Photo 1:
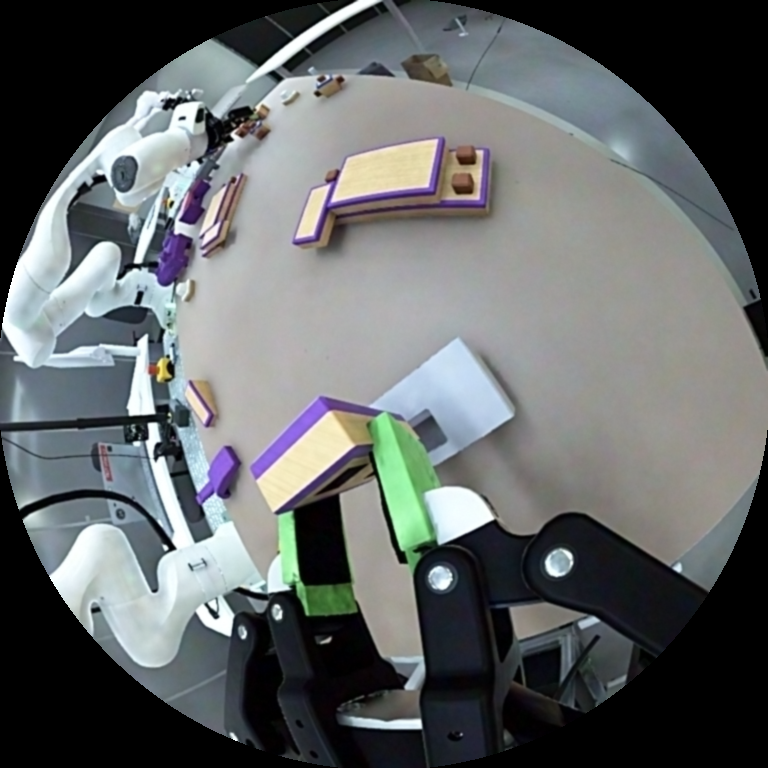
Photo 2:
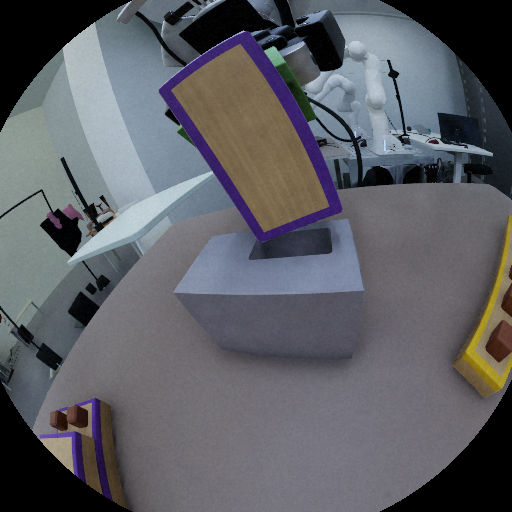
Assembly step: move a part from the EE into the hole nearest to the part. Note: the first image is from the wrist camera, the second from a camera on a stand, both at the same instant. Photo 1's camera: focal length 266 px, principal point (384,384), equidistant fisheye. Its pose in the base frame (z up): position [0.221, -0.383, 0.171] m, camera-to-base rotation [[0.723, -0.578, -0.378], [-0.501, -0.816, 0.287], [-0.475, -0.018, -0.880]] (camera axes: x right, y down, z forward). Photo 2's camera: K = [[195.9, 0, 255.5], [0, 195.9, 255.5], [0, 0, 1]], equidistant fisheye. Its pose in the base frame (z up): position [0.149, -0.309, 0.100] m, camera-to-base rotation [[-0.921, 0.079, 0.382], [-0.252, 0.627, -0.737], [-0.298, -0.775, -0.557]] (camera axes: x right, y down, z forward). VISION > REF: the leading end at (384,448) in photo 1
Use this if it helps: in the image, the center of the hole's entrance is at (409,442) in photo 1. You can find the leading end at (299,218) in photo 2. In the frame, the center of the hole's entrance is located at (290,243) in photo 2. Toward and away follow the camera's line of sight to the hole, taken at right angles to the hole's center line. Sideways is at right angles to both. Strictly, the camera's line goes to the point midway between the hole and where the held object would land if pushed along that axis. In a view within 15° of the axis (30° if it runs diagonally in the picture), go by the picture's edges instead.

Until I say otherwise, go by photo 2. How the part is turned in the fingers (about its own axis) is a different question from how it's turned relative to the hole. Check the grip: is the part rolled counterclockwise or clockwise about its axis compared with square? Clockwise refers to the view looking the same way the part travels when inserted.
Counterclockwise

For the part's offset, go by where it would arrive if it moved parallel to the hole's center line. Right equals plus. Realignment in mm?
-5.4 mm

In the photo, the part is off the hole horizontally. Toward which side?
The right side

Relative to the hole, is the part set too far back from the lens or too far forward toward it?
Too far forward toward the lens, 4.2 mm.

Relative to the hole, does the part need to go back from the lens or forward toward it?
Back from the lens, 4.2 mm.

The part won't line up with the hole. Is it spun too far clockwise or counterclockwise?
It's spun 8° too far counterclockwise.

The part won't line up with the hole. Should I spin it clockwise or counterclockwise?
Spin it 8° clockwise.
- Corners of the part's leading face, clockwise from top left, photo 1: (350,455), (400,413), (422,440), (369,482)
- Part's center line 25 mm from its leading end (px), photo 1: (361,452)
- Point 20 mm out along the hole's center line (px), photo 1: (390,451)
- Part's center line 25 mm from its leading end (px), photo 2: (267,157)
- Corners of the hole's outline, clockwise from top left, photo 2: (258,235), (330,227), (332,253), (247,260)
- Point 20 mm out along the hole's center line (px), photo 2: (279,199)
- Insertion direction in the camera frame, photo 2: [0.30, 0.77, 0.56]
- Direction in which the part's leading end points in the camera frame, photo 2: [0.49, 0.71, 0.51]
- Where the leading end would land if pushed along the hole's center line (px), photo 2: (304,245)
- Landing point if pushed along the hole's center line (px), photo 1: (396,443)

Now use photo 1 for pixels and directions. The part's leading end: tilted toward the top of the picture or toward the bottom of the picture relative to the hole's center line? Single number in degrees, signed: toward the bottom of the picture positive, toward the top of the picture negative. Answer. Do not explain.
4
